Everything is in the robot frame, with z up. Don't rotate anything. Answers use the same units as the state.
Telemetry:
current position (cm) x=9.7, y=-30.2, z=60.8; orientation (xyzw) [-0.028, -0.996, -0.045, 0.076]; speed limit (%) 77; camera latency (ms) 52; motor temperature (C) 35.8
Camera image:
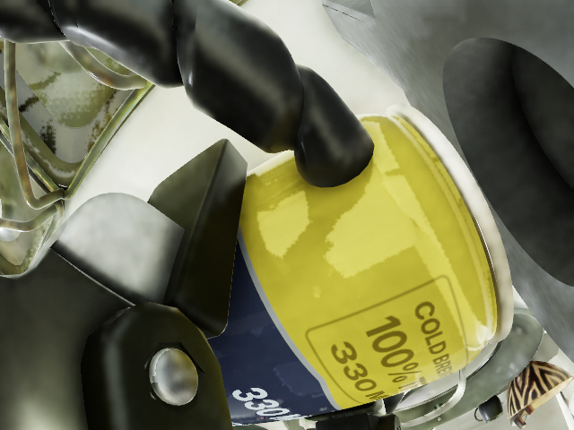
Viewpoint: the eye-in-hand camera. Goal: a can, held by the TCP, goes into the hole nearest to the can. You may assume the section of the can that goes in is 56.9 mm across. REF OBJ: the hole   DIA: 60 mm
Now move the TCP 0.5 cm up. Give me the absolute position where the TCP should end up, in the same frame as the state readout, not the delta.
x=9.7, y=-30.2, z=61.3
